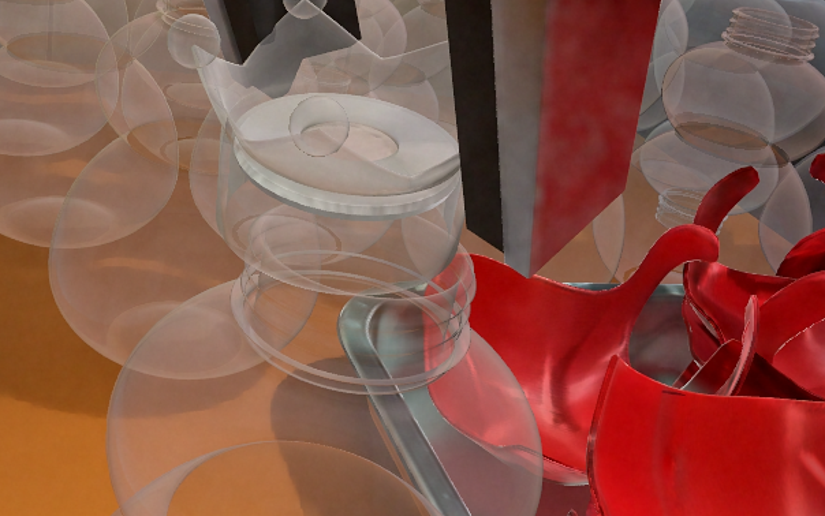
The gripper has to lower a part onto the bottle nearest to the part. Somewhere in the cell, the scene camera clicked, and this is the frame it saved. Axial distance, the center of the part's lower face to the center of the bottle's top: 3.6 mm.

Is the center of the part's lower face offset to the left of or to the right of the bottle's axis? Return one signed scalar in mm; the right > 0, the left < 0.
-4.6

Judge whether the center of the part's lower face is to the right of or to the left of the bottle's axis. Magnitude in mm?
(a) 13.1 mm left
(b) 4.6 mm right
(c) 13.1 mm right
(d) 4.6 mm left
d

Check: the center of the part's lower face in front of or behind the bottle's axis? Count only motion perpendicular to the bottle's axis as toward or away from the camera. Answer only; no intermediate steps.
in front

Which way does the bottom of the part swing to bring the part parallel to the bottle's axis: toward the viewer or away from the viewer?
toward

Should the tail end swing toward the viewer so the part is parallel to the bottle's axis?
no

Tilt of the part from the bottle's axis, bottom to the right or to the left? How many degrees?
1.9 degrees right

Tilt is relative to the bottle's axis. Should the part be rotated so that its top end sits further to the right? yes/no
yes

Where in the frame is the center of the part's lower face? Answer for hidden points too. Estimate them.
x=337, y=221

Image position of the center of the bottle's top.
x=362, y=243

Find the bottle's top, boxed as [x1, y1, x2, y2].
[249, 195, 474, 303]

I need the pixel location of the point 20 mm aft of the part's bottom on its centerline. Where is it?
x=354, y=108

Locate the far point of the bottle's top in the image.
x=370, y=199

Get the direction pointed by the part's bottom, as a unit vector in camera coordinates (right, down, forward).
[-0.12, 0.83, 0.54]

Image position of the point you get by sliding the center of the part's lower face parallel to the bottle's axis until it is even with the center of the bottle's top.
x=334, y=241
